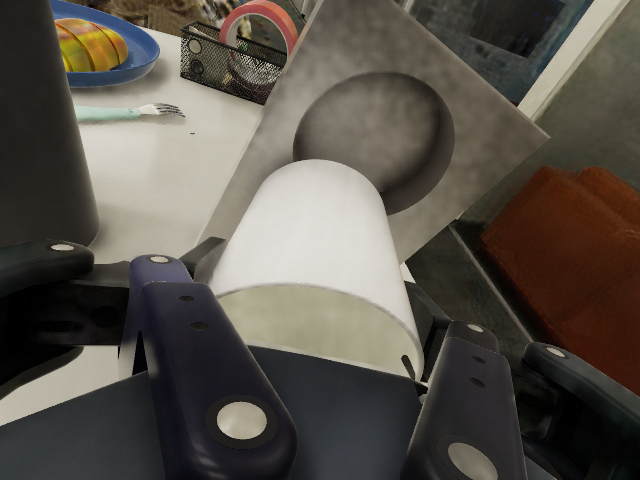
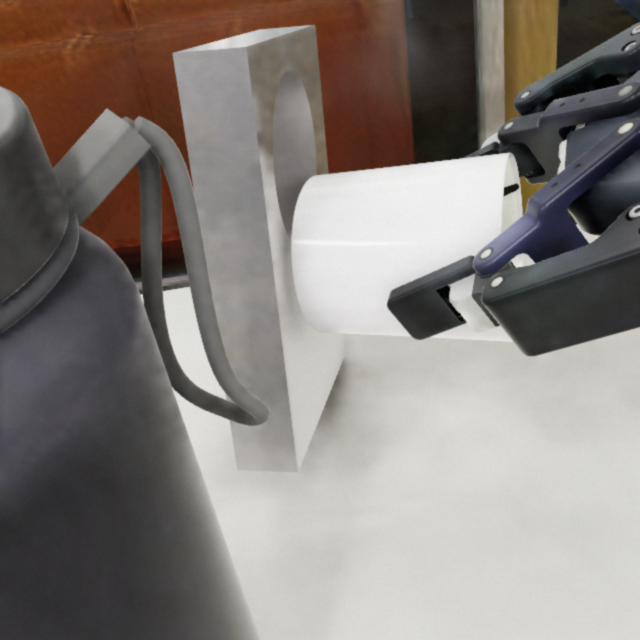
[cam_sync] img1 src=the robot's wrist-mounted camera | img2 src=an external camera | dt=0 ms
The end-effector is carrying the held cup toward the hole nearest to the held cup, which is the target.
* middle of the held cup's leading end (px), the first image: (318, 220)
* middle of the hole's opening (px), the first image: (372, 157)
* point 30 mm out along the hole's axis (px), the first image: (382, 196)
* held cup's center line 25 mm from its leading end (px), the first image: (314, 252)
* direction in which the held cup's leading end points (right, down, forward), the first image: [0.07, -0.60, 0.79]
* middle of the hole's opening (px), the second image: (297, 159)
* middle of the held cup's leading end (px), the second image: (319, 254)
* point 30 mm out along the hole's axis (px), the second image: (370, 156)
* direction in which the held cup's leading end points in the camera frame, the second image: [-0.94, 0.00, 0.34]
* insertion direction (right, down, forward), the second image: [-0.98, 0.00, 0.22]
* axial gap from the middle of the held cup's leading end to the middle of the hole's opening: 6.3 mm
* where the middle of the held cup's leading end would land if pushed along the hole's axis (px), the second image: (304, 254)
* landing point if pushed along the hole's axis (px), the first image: (318, 213)
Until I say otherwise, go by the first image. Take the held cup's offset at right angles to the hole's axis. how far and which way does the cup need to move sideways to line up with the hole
28.0 mm right
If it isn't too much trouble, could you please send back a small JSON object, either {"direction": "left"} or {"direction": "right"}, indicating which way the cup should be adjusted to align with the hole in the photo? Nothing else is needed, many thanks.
{"direction": "right"}
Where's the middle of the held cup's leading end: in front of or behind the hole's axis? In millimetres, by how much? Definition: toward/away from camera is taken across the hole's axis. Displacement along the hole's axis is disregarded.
27.9 mm behind
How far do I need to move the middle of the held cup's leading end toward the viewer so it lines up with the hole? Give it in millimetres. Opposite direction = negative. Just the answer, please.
+27.9
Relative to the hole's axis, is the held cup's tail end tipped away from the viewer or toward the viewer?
toward
